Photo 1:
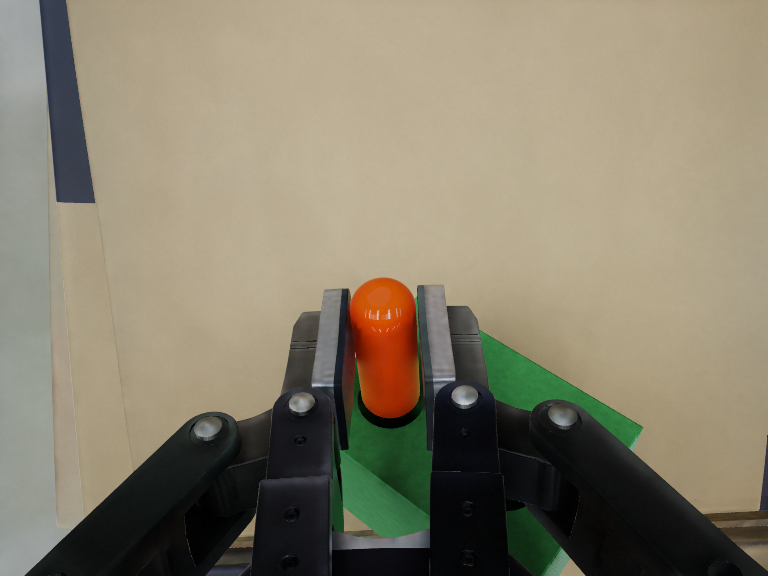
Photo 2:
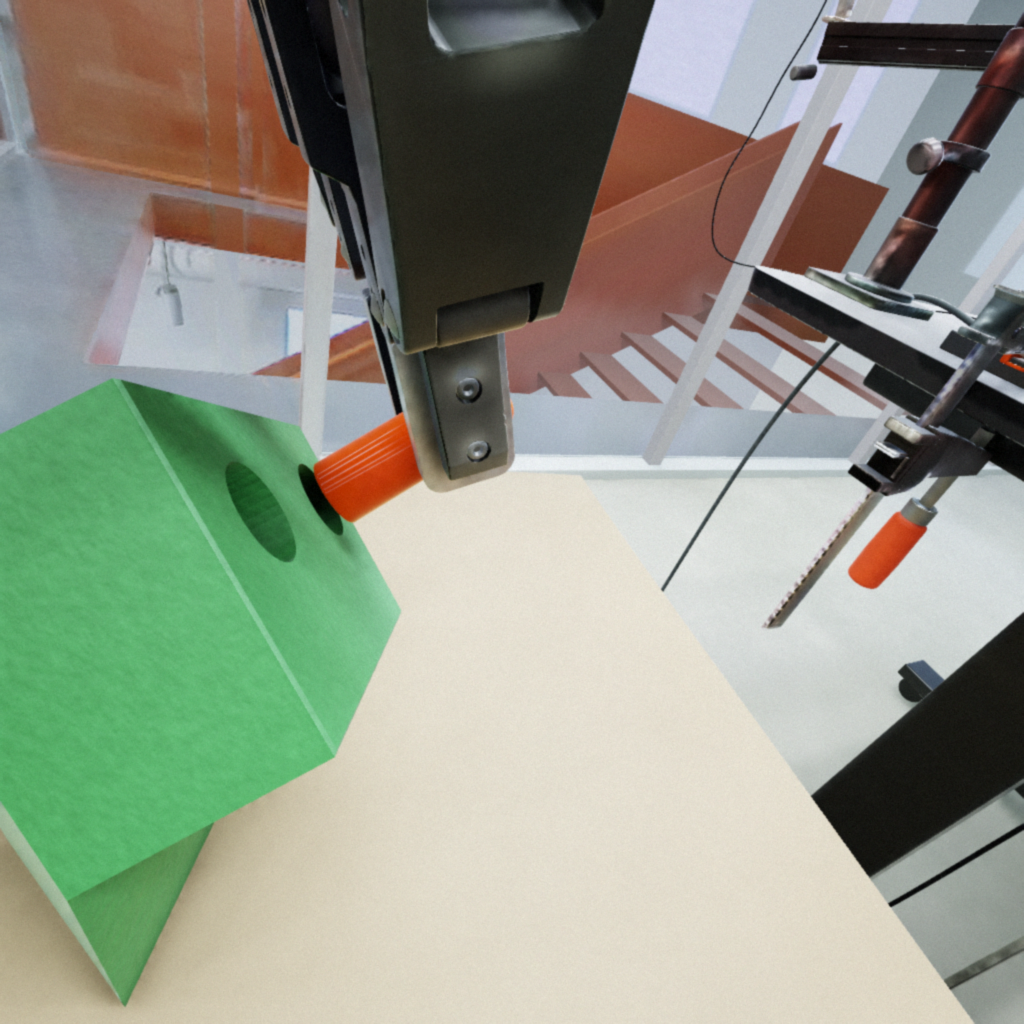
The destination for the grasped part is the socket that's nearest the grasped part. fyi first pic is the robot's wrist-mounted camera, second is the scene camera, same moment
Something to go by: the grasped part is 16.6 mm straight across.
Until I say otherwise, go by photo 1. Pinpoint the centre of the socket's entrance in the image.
(390, 398)
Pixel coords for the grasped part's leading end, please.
(390, 392)
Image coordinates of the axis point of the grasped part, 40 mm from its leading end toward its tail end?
(383, 313)
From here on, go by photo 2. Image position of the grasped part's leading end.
(333, 493)
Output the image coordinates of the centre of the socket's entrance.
(321, 499)
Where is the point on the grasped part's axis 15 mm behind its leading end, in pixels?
(387, 461)
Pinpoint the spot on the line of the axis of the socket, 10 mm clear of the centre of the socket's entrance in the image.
(359, 480)
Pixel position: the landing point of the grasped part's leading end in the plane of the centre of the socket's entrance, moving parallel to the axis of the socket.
(321, 500)
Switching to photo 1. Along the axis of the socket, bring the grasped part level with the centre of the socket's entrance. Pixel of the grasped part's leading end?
(391, 398)
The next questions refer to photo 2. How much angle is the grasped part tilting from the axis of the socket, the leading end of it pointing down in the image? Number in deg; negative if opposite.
3.6
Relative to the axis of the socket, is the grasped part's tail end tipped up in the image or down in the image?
up
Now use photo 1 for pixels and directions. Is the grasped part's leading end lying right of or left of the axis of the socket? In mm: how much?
0.0 mm
